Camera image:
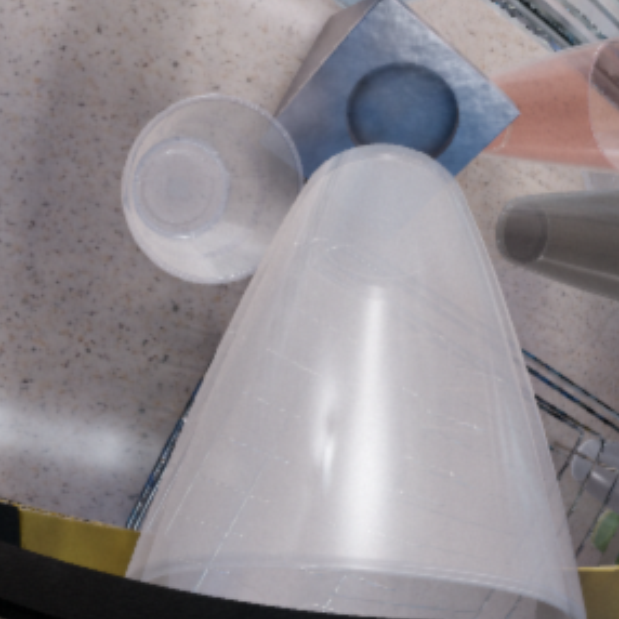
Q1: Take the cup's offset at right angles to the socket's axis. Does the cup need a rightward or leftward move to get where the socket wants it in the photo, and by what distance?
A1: Rightward, 8 mm
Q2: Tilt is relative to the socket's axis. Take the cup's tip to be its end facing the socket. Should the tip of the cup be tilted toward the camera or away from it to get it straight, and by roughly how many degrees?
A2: Away from the camera, 4°
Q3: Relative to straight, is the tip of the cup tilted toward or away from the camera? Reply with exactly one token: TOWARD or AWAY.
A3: TOWARD
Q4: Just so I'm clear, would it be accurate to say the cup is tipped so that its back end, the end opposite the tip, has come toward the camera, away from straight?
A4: No
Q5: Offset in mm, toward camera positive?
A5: 6 mm
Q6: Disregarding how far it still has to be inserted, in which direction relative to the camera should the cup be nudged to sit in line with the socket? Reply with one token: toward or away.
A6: away
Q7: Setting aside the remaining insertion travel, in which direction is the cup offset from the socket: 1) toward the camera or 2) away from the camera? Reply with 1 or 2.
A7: 1
